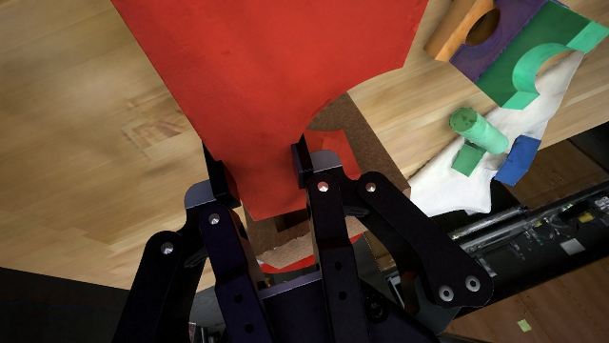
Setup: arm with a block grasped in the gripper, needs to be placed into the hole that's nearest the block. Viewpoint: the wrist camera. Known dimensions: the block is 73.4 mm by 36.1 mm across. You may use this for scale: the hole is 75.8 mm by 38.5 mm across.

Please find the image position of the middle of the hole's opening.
(314, 191)
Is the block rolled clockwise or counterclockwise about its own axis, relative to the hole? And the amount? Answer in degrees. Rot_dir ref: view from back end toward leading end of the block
Clockwise, 4°
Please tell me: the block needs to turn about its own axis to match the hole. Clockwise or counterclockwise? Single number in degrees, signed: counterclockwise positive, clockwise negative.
4
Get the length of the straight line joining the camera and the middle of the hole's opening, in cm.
20.3 cm
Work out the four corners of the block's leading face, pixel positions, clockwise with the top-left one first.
(245, 177), (337, 154), (353, 195), (254, 221)
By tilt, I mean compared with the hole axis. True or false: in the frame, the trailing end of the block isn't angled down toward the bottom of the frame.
False
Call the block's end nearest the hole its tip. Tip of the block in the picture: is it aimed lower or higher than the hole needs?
higher
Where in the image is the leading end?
(298, 186)
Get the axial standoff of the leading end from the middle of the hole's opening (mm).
13 mm
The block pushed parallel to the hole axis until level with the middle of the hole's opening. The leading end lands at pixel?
(303, 193)
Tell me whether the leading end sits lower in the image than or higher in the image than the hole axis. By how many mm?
0 mm
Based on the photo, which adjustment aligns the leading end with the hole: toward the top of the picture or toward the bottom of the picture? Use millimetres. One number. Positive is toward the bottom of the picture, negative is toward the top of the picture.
0
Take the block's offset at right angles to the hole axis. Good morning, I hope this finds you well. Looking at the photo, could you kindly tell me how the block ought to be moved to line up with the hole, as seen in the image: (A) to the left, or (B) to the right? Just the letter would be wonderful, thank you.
B
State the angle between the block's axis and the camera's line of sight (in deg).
24°
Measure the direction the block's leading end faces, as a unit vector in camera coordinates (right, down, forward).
[0.02, 0.46, 0.89]
